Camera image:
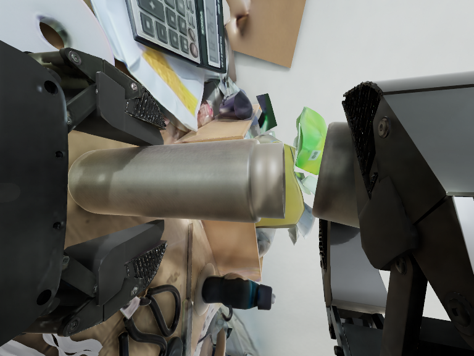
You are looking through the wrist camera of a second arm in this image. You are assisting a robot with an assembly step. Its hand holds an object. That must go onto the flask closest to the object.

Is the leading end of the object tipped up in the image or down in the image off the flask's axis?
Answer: up
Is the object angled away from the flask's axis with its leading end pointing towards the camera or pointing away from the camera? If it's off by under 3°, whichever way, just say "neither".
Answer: away
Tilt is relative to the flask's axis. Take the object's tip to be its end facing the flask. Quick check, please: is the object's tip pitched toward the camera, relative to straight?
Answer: No
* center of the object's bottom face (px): [320, 170]
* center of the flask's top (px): [284, 181]
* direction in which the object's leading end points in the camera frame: [-0.90, -0.17, 0.41]
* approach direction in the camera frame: [-0.96, 0.02, 0.29]
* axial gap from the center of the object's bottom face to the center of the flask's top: 23.3 mm
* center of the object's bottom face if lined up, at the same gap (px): [320, 180]
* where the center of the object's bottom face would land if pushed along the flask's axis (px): [284, 171]
